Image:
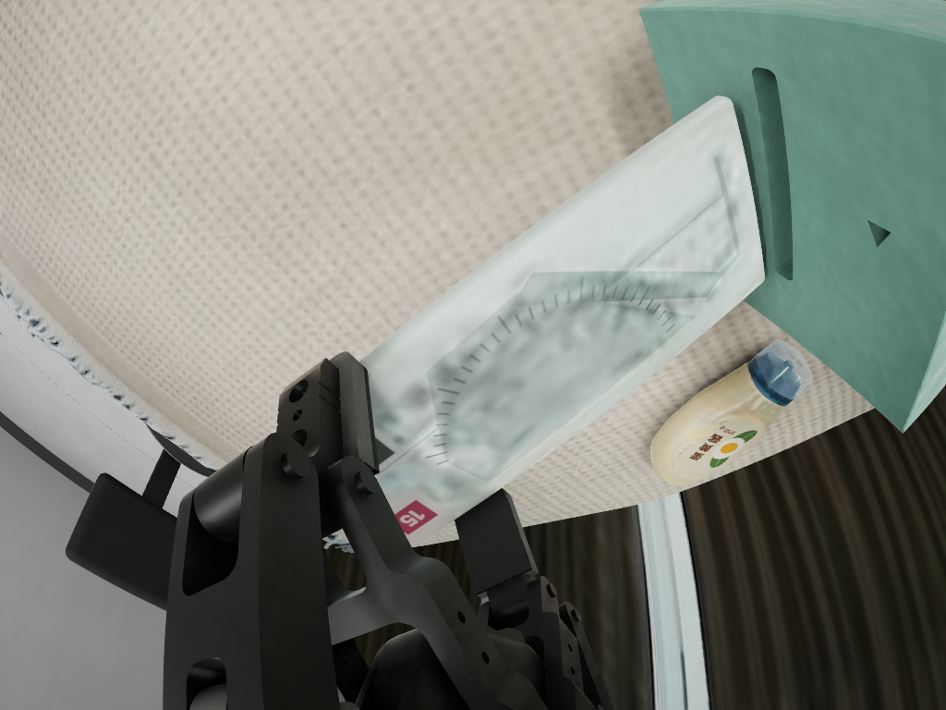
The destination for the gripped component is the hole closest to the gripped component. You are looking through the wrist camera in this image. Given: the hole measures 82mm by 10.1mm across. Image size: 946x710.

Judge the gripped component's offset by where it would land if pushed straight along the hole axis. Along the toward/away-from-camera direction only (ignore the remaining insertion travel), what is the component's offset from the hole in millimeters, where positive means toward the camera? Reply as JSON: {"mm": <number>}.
{"mm": -8}
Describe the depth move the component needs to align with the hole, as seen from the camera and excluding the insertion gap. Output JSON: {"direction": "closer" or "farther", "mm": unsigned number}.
{"direction": "closer", "mm": 8}
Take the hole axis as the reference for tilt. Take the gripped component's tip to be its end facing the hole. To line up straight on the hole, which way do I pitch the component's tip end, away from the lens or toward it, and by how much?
Away from the lens, 1.6°
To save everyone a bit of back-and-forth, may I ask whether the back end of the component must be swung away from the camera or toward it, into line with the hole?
Toward
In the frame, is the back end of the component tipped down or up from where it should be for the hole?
down
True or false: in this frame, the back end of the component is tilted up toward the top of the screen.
False
